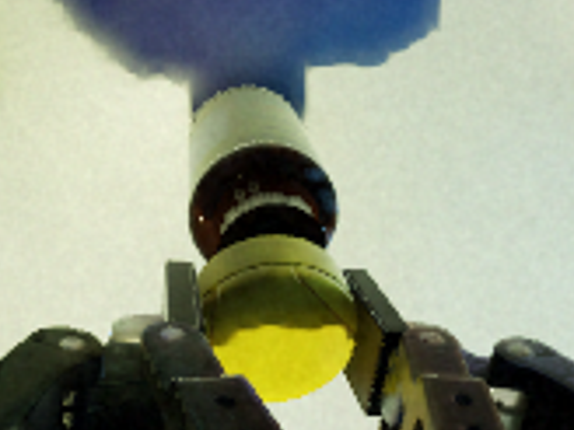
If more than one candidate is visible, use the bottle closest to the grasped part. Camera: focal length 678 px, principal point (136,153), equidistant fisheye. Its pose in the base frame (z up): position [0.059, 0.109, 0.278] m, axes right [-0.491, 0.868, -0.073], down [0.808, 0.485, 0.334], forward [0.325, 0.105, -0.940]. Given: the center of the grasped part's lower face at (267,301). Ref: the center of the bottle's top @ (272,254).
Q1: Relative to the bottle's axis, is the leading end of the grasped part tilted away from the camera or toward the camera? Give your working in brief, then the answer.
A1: If it were straight, the grasped part would be seen about 33° from end-on
It's seen about 39° from end-on
Its tail end leans 39 - 33 = 6° away from the camera, so its leading end points toward the camera
Answer: toward
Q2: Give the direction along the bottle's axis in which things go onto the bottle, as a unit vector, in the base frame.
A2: [0.00, 0.00, -1.00]
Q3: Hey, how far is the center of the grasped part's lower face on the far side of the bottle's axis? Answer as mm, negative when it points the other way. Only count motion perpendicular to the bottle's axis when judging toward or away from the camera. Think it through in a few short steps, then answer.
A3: Leading end at (267,301), bottle at (272,254)
Gap along the axis ≈ 30.6 mm
Pushed straight on, it lands at (257,245)
Its miss has a component of 11.6 px toward the camera
Scale that way ≈ 3.04 px/mm
Offset = 11.6 / 3.04 = 3.8 mm
Answer: -3.8
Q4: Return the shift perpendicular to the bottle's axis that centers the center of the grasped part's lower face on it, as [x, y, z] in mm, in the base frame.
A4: [0.0, 5.4, 0.0]
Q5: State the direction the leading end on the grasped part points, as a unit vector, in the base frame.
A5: [-0.09, -0.08, -0.99]
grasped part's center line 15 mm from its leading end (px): (274,342)
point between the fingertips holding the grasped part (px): (262,300)
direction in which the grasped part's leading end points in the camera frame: [0.05, -0.44, 0.90]
